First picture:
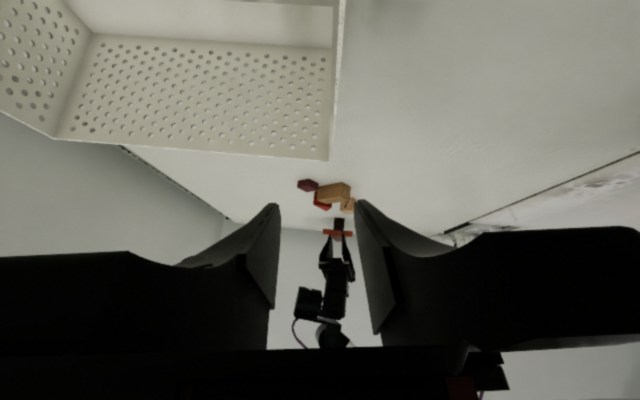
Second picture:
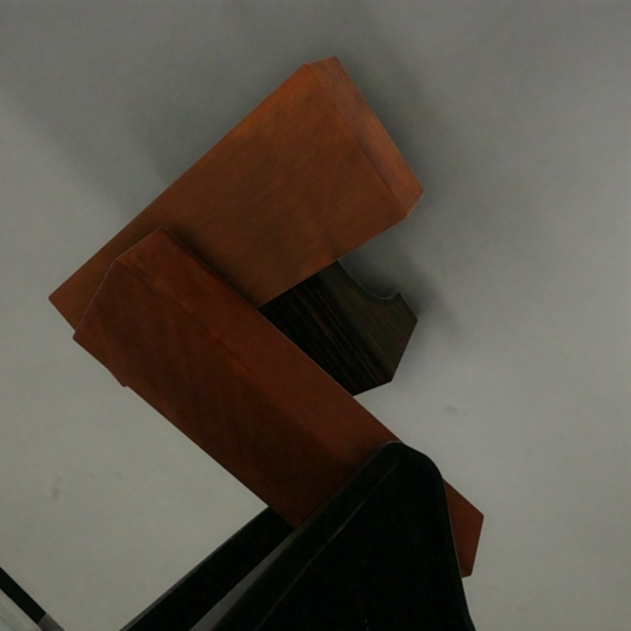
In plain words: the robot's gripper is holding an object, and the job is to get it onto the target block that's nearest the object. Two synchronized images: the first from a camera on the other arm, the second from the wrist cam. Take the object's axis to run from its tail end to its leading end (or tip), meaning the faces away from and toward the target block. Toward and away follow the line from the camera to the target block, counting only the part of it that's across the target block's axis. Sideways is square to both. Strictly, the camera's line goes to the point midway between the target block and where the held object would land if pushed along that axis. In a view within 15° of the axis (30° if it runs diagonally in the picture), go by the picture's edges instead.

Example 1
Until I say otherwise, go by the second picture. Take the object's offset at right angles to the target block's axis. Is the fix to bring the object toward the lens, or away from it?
Toward the lens, 1.6 mm.

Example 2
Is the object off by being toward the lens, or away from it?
Away from the lens, 1.6 mm.

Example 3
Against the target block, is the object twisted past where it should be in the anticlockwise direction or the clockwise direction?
anticlockwise

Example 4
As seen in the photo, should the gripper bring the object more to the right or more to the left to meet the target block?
It should bring it more to the left.

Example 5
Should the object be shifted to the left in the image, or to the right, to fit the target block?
It should be shifted to the left.

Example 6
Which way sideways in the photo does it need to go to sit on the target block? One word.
left

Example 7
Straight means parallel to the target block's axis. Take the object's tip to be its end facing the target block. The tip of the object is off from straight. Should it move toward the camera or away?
away
